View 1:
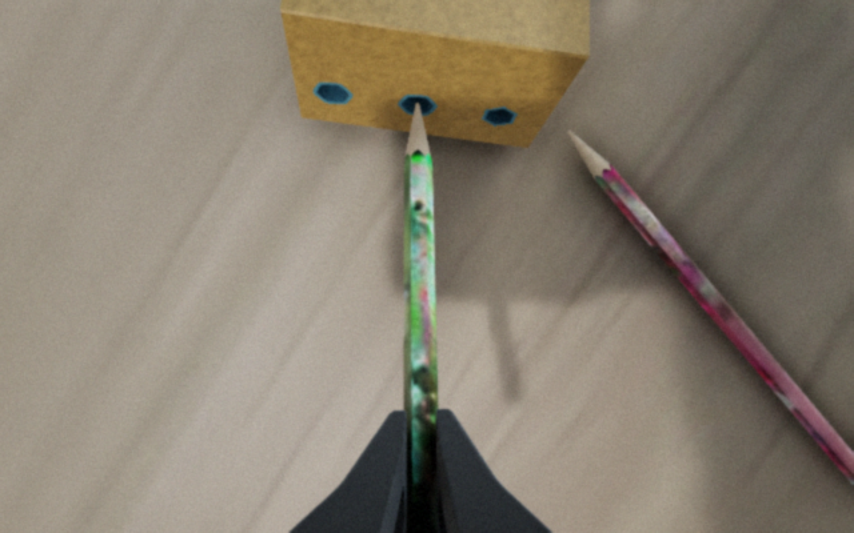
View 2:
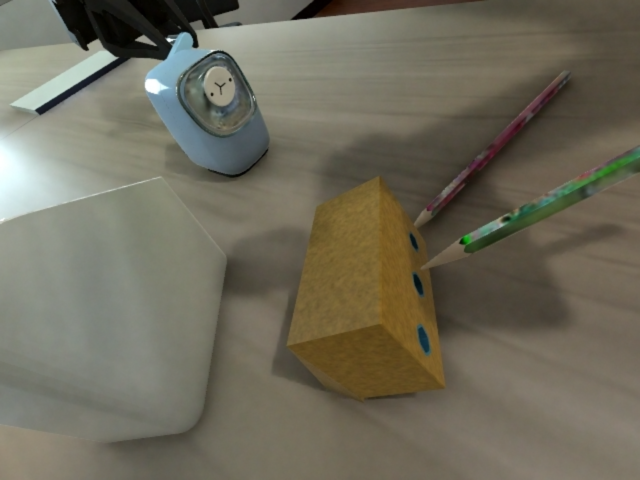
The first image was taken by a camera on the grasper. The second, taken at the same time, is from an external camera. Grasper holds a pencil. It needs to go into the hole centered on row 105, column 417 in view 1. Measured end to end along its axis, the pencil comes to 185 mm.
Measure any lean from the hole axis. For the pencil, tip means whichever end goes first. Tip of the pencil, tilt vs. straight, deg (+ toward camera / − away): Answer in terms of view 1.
-9°
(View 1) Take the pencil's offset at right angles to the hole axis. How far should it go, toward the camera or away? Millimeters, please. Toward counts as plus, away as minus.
-9.3 mm
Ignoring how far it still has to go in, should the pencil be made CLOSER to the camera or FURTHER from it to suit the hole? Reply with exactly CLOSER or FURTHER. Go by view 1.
FURTHER
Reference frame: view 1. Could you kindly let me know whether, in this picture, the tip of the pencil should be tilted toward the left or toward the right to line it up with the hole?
The tip should be tilted toward the right.
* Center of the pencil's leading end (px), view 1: (417, 103)
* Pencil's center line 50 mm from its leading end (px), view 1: (419, 266)
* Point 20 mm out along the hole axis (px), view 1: (411, 166)
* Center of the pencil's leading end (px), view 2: (421, 269)
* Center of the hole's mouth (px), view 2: (418, 284)
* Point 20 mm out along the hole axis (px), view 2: (466, 270)
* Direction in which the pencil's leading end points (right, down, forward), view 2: [-0.71, 0.48, 0.52]
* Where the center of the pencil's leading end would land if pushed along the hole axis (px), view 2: (408, 273)
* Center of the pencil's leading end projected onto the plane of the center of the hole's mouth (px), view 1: (418, 87)
